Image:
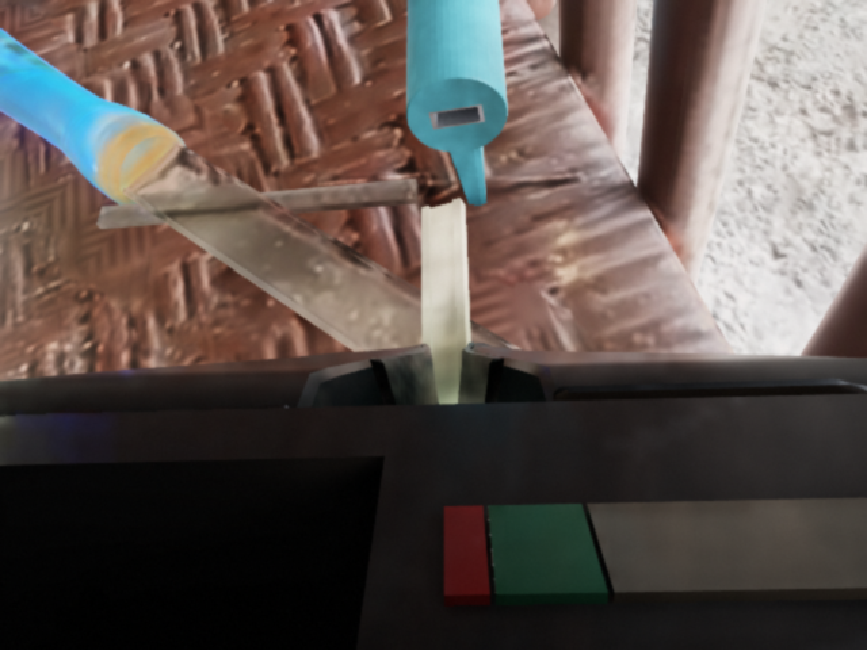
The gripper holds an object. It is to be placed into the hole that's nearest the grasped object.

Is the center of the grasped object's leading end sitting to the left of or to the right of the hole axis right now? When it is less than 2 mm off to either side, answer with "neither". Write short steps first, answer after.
Leading end at (443, 206), hole at (457, 117)
Gap along the axis ≈ 23.2 mm
Pushed straight in, it lands at (441, 118)
Its miss has a component of 15.9 px left
Scale that way ≈ 4.83 px/mm
Offset = 15.9 / 4.83 = 3.3 mm
=> left

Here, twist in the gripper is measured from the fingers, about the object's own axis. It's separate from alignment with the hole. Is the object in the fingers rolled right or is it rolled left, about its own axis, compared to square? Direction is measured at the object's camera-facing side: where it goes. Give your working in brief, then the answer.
Across its leading end, its midline runs from (423, 211) to (462, 201)
Square in the fingers, that would run from (422, 207) to (464, 206)
So it's rolled about 20° left
=> left

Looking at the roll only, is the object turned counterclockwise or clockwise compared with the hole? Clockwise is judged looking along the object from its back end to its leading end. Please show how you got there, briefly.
Across its leading end, its midline runs from (423, 211) to (462, 201)
Matched to the hole, that would run from (422, 209) to (463, 204)
So it's rolled about 10° counterclockwise
=> counterclockwise

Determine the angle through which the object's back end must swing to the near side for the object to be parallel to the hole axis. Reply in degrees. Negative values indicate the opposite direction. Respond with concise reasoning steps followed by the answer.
Leading end at (443, 206)
30 mm back along its center line: (446, 348)
If it were straight, that would be at (446, 344)
The difference has a component of 3.4 px to the far side
At about 2.75 px/mm, that's 3.4 / 2.75 = 1.2 mm
Its back end leans asin(1.2 / 30) = 2° that way, so its leading end points to the near side
=> 2

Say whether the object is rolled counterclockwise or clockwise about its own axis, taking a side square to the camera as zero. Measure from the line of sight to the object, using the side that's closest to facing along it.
counterclockwise

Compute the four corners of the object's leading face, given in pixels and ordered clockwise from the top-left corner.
(421, 207), (460, 197), (465, 206), (426, 215)

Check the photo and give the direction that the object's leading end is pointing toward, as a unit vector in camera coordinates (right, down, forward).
[-0.01, -0.89, 0.46]

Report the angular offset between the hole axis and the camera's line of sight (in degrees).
44°

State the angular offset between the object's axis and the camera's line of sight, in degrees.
53°

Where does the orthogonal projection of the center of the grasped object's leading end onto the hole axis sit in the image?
(460, 205)
